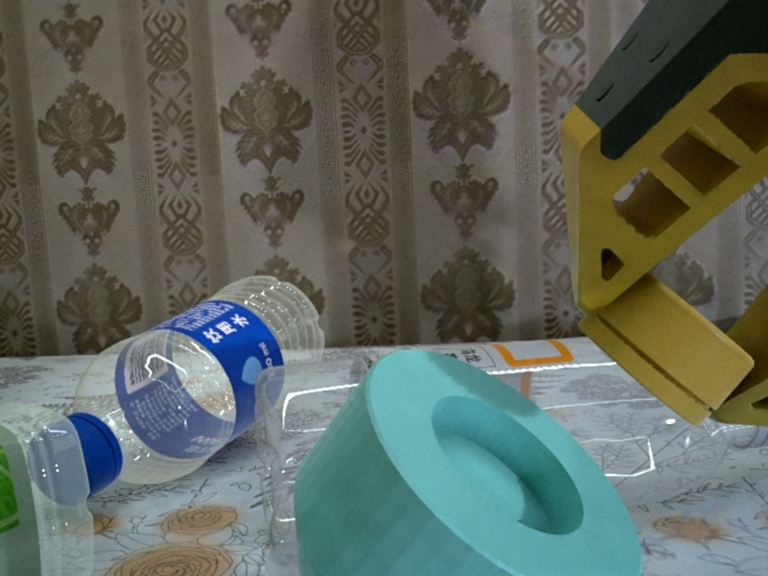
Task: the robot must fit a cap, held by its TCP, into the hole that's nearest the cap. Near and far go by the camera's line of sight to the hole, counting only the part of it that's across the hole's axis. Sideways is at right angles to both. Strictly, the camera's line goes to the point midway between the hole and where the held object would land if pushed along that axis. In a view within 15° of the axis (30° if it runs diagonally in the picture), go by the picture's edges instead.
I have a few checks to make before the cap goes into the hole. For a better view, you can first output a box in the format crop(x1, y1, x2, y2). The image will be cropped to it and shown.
crop(318, 126, 768, 576)
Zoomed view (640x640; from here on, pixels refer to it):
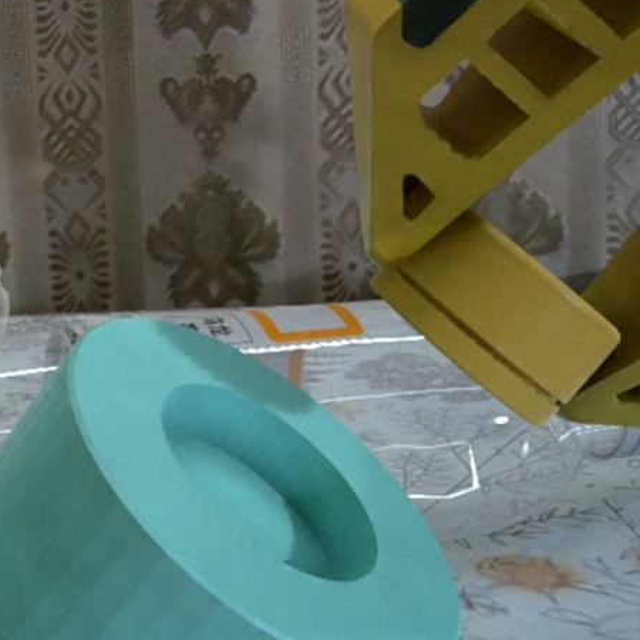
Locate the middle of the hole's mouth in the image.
[270, 477]
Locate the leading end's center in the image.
[453, 353]
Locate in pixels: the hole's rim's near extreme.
[227, 522]
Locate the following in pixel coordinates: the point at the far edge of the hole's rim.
[306, 438]
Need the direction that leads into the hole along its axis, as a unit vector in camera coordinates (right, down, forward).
[-0.54, 0.75, 0.38]
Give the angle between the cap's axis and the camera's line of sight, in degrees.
86.5 deg
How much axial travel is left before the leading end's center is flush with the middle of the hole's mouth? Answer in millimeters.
25.9 mm
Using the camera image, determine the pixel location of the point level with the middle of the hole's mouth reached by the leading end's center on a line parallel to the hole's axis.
[337, 484]
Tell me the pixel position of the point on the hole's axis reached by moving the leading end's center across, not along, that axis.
[388, 338]
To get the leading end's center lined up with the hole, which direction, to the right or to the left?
left
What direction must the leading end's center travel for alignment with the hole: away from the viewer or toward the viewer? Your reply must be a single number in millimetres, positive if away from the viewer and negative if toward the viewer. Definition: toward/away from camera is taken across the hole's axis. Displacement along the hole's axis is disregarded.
-12.9
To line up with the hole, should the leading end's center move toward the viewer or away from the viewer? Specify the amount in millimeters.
toward, 12.9 mm
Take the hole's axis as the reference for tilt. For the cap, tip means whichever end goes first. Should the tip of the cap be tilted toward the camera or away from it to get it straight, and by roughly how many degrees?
Away from the camera, 13.6°
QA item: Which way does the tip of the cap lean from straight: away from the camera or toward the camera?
The tip leans 13.6° toward the camera.
